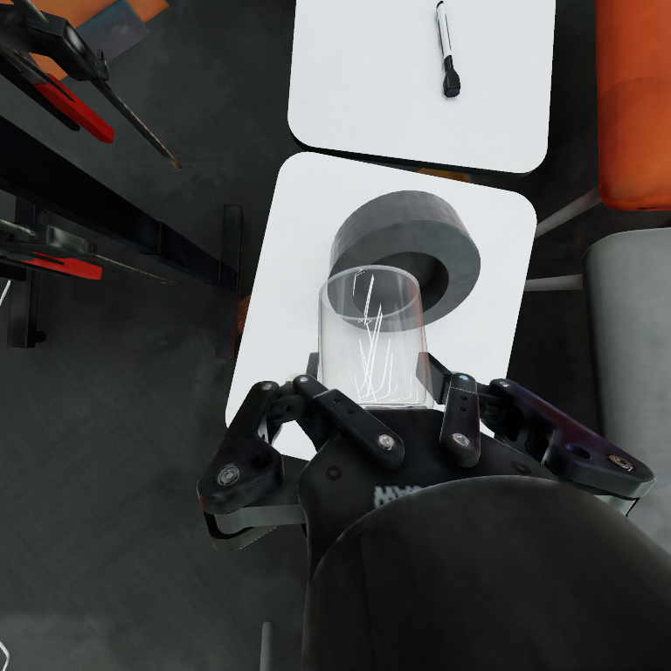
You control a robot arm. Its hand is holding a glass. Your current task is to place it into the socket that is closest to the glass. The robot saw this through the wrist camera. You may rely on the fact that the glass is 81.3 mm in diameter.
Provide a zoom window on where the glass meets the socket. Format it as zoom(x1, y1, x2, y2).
zoom(240, 130, 540, 430)
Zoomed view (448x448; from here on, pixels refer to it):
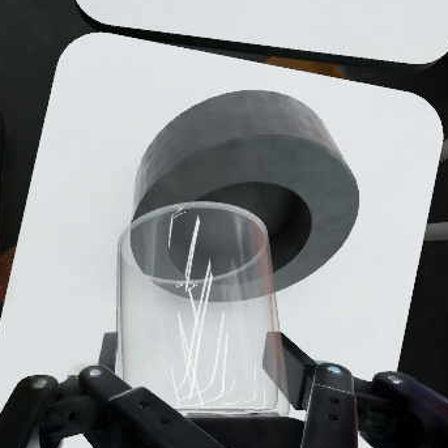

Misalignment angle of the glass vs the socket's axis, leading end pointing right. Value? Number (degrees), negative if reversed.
2

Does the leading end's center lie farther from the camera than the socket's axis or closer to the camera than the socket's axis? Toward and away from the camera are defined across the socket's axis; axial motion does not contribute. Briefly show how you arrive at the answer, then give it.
Leading end at (190, 249), socket at (236, 242)
Gap along the axis ≈ 17.7 mm
Pushed straight in, it lands at (188, 227)
Its miss has a component of 23.2 px closer to the camera
Scale that way ≈ 1.21 px/mm
Offset = 23.2 / 1.21 = 19.2 mm
Answer: Closer

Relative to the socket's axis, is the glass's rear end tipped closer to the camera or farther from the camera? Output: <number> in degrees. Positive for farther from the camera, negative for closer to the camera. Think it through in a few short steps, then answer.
If it were straight, the glass would be seen about 46° from end-on
It's seen about 59° from end-on
Its rear end leans 59 - 46 = 13° farther from the camera, so its leading end points closer to the camera
Answer: 13

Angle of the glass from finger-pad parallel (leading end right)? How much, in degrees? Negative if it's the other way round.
1
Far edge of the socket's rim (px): (238, 284)
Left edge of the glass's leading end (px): (121, 259)
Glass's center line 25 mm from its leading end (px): (192, 290)
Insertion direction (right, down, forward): [0.03, -0.83, 0.56]
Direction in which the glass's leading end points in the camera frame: [0.01, -0.94, 0.35]
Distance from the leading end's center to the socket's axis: 32.6 mm
